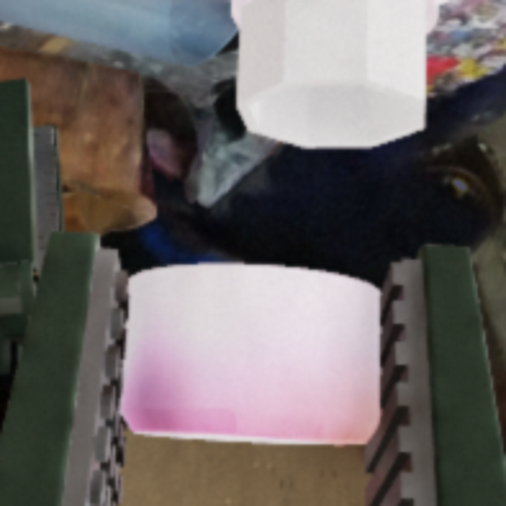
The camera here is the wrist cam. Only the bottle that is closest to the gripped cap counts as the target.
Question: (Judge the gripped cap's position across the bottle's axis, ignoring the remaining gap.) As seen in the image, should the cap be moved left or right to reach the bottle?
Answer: Right
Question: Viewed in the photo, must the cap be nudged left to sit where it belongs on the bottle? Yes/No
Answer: No
